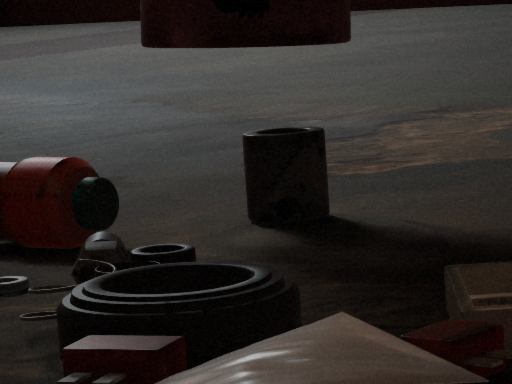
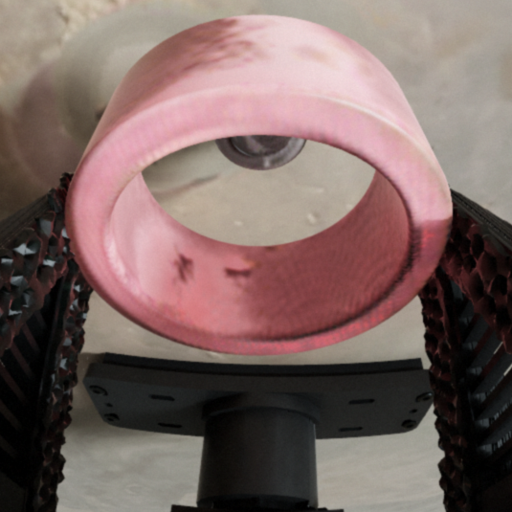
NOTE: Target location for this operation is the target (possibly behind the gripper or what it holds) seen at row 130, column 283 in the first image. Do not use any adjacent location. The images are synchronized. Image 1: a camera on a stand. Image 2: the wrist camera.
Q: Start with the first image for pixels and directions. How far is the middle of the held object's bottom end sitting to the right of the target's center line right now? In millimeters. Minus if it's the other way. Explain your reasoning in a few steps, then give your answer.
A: Leading end at (246, 44), target at (283, 130)
Gap along the axis ≈ 29.7 mm
Pushed straight on, it lands at (252, 132)
Its miss has a component of 30.8 px to the left
Scale that way ≈ 2.97 px/mm
Offset = 30.8 / 2.97 = 10.4 mm
Answer: -10.4
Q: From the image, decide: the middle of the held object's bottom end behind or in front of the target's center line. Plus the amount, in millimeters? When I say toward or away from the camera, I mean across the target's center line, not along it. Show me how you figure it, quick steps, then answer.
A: The first image: leading end at (246, 44), target at (283, 130)
The second image: leading end at (258, 162), target at (260, 132)
Let g be the gap along the axis, d the offset away from the first image's camera, and s the offset to the right in the first image
s ≈ -10.3 mm
In the first image it looks 29.7 mm out along the axis: 1.0 g + 0.1 d = 29.7
In the second image it looks -0.3 mm across the axis (right is positive): 0.99 d + 0.11 s = -0.3
Solving: g = 29.6 mm, d = 0.8 mm
Answer: Behind, 0.8 mm
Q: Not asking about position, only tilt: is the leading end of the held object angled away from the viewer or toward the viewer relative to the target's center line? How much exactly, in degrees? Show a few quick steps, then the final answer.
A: If it were straight, the held object would be seen about 87° from end-on
It's seen about 88° from end-on
Its tail end leans 88 - 87 = 1° away from the viewer, so its leading end points toward the viewer
Answer: Toward, 1°
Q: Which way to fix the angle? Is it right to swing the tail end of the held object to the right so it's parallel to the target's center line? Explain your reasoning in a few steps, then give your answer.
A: Leading end at (246, 44)
10 mm back along its center line: (245, 14)
If it were straight, that would be at (244, 14)
The difference has a component of 1.4 px to the right
At about 3.0 px/mm, that's 1.4 / 3.0 = 0.5 mm
Its tail end leans asin(0.5 / 10) = 3° that way, so its leading end points to the left
Answer: No
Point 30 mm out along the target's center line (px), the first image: (276, 41)
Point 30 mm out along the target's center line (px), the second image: (258, 199)
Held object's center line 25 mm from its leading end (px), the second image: (258, 244)
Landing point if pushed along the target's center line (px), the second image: (260, 100)
